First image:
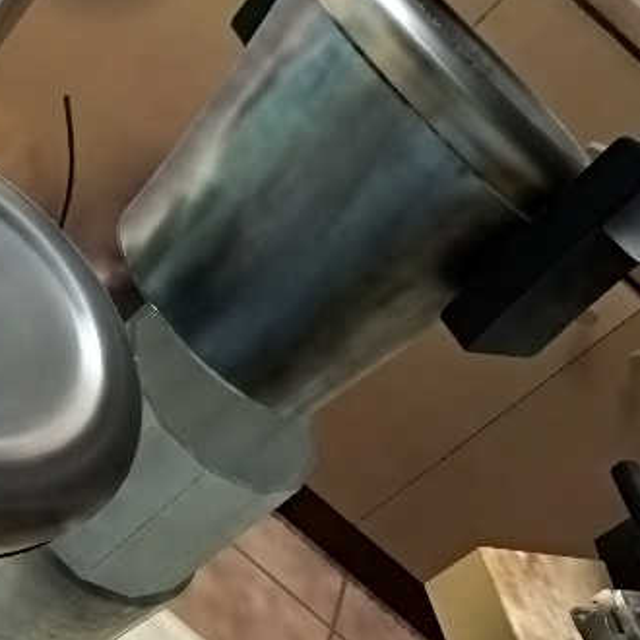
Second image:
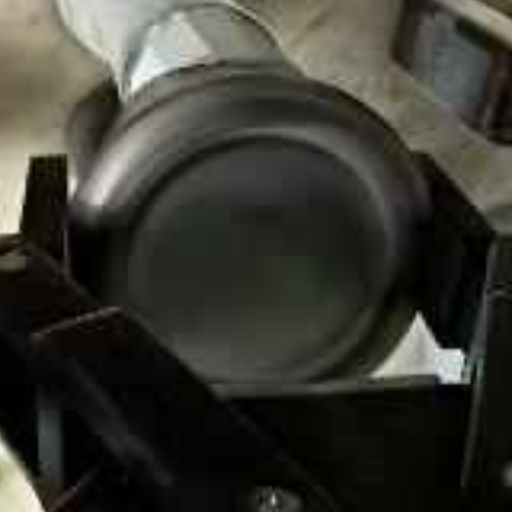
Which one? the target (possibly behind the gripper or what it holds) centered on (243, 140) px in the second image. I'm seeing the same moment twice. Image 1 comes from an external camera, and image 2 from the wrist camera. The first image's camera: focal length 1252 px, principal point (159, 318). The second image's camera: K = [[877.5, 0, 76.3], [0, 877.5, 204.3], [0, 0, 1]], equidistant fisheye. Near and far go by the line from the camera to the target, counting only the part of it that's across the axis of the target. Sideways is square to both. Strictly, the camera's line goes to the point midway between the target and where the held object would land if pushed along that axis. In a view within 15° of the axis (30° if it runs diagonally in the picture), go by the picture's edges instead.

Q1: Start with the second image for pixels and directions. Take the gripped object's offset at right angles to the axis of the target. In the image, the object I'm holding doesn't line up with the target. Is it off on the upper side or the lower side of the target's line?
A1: lower
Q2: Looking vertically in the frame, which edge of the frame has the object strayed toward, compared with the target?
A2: The bottom edge
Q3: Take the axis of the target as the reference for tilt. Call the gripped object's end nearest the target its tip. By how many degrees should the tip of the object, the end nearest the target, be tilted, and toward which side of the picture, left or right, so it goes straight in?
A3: 6° to the left
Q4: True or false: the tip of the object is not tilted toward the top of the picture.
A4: True
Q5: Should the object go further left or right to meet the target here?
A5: right
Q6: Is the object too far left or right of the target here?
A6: left
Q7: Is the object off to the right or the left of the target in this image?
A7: The left
